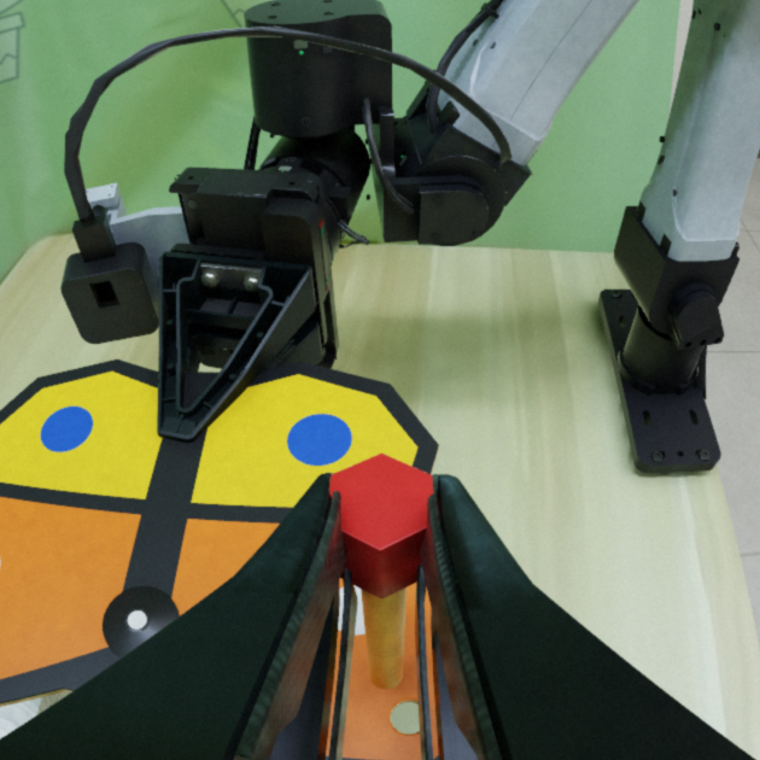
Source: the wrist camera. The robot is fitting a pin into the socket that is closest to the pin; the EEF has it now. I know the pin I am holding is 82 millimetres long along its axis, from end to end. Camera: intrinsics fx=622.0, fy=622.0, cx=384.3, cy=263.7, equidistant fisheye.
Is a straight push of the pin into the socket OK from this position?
No. Tilt the pin's top 3.9 degrees toward the bottom of the picture, pivoting on its bottom. Shift the pin 5.5 mm to the right and 8.9 mm toward the bottom of the picture. Then guide it straight in.
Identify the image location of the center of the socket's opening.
(409, 716)
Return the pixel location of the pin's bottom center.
(386, 676)
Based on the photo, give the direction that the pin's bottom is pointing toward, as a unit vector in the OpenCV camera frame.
[0.01, 0.83, 0.56]
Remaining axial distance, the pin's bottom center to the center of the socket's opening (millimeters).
Hard to tell from nearly end-on: about 1 to 19 mm. A side view would help.
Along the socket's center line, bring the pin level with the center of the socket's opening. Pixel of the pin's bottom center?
(387, 686)
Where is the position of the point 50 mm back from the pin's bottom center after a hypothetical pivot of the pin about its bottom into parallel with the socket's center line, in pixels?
(380, 611)
